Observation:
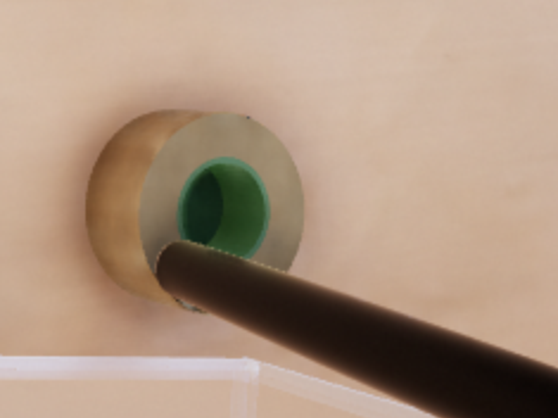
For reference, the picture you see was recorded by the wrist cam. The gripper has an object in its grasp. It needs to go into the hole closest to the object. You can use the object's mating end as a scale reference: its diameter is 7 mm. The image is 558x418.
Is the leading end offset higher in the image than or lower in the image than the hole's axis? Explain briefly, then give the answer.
Leading end at (174, 265), hole at (224, 212)
Gap along the axis ≈ 1.7 mm
Pushed straight in, it lands at (167, 263)
Its miss has a component of 60.3 px down in the image
Scale that way ≈ 8.35 px/mm
Offset = 60.3 / 8.35 = 7.2 mm
So: lower
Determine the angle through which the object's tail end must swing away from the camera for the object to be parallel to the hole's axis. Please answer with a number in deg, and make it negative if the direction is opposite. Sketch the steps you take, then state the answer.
If it were straight, the object would be seen about 30° from end-on
It's seen about 30° from end-on
Its tail end leans 30 - 30 = 0°
So: 0
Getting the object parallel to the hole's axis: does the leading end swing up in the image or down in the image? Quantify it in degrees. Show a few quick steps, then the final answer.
Leading end at (174, 265)
50 mm back along its center line: (425, 368)
If it were straight, that would be at (433, 322)
The difference has a component of 47.2 px down in the image
At about 11.25 px/mm, that's 47.2 / 11.25 = 4.2 mm
Its tail end leans asin(4.2 / 50) = 5° that way, so its leading end points up in the image
So: down, 5°
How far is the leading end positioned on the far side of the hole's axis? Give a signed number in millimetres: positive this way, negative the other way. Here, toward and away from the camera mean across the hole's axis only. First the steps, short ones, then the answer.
Leading end at (174, 265), hole at (224, 212)
Gap along the axis ≈ 1.7 mm
Pushed straight in, it lands at (167, 263)
Its miss has a component of 47.8 px towards the camera
Scale that way ≈ 6.9 px/mm
Offset = 47.8 / 6.9 = 6.9 mm
So: -6.9
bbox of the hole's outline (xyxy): [182, 163, 264, 263]
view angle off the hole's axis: 31°
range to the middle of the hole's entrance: 20.1 cm
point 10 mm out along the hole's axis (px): (266, 219)
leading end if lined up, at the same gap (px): (231, 214)
